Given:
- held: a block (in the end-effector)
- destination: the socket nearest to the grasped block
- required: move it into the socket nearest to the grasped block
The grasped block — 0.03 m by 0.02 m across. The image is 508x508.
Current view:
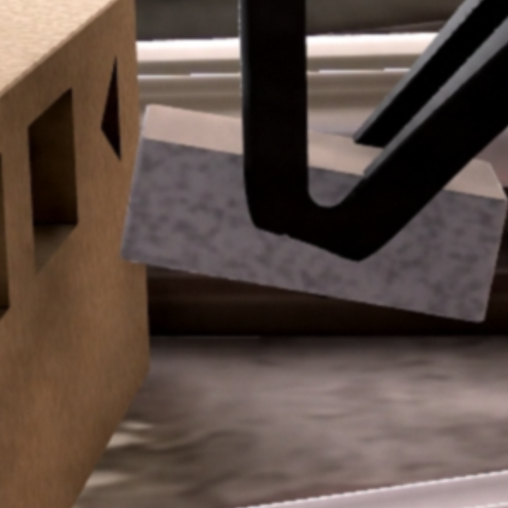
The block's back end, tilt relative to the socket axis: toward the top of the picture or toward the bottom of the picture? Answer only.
Down
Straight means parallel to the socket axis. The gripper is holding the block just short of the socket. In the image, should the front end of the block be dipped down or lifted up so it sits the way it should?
down
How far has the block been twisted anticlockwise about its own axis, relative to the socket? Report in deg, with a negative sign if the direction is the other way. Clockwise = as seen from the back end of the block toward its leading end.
-1
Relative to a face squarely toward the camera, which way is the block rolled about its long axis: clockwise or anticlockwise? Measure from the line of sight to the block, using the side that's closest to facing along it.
Anticlockwise
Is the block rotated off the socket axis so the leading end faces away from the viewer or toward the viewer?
Toward
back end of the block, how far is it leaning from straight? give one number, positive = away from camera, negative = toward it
+10°
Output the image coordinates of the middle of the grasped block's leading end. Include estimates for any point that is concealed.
(133, 178)
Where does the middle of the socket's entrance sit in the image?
(54, 177)
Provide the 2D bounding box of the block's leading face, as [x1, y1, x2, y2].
[118, 102, 147, 260]
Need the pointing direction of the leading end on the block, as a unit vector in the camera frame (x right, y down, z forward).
[-0.98, -0.17, 0.06]
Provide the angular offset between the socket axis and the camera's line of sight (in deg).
78 degrees
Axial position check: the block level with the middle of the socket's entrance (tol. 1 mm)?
No
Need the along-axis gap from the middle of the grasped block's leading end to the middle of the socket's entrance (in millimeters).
13.2 mm
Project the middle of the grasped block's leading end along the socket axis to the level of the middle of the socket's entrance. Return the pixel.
(54, 178)
